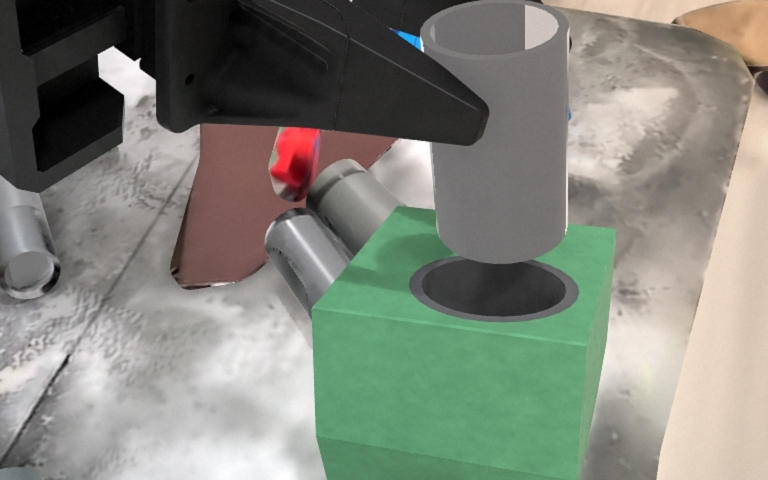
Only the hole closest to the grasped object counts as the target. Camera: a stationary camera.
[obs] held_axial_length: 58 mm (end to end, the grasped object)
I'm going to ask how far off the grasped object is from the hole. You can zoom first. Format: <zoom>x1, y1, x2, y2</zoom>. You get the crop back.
<zoom>300, 0, 720, 420</zoom>
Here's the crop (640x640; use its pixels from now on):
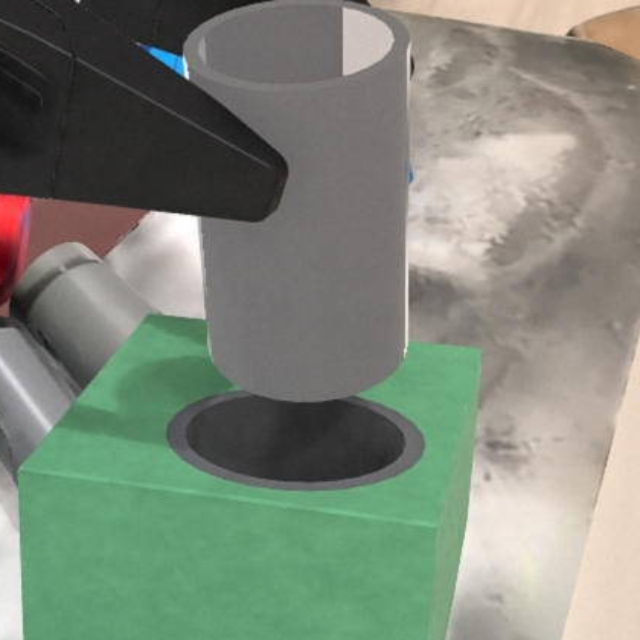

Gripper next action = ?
Swing the grasped object's tail end 3.8° right and 15.0° away from the camera, pivoting on its leading end. Then slide it straight in.
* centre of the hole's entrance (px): (294, 435)
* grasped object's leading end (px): (307, 344)
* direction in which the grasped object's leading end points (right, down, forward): [0.10, 0.79, 0.60]

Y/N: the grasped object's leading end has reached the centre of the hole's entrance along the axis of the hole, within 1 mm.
no
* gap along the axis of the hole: 17.2 mm
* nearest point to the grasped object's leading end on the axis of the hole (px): (298, 346)
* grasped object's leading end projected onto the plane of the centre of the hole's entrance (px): (303, 432)
